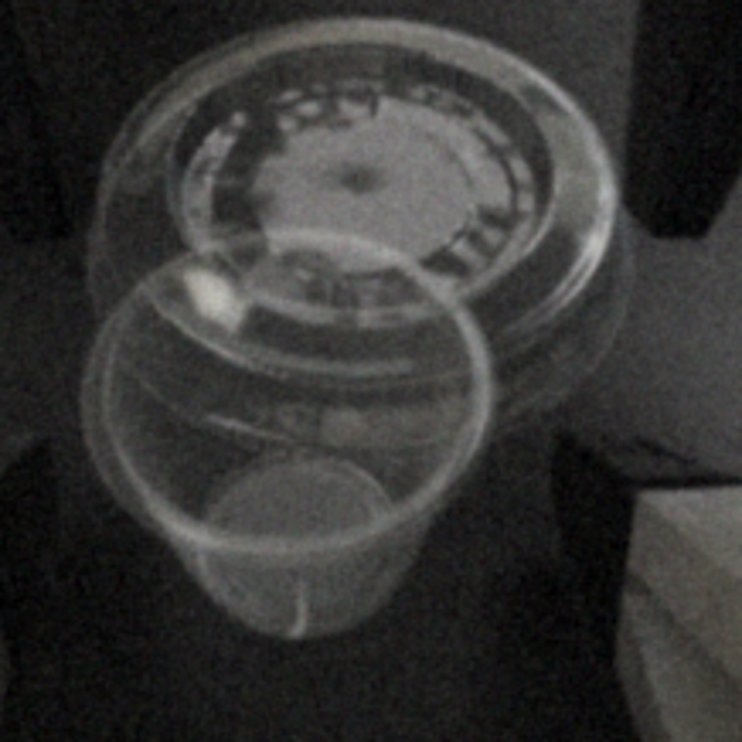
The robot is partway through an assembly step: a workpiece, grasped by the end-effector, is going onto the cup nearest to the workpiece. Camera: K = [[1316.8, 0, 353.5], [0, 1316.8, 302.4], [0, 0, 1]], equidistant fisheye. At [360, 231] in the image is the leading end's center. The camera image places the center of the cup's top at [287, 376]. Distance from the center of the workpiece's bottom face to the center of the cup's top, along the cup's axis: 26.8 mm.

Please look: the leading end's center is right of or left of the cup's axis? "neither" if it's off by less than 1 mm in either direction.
Right

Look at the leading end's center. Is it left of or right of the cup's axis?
Right

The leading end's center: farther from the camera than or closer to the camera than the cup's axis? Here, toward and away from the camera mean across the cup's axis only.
Closer

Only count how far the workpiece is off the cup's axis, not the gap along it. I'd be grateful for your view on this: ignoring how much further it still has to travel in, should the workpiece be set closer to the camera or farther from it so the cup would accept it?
farther

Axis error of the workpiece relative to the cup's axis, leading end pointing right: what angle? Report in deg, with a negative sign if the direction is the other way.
-1

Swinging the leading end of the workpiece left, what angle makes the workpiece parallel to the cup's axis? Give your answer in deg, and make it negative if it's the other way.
-1

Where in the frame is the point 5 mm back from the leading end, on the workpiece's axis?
[361, 190]

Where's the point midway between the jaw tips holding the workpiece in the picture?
[360, 207]

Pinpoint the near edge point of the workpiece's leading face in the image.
[378, 466]

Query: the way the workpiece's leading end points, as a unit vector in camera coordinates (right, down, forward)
[0.00, 0.65, 0.76]

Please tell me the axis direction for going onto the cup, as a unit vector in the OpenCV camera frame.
[0.01, 0.64, 0.76]

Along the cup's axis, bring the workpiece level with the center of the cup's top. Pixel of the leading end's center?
[362, 411]

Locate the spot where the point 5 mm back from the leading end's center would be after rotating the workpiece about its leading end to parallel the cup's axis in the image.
[360, 191]
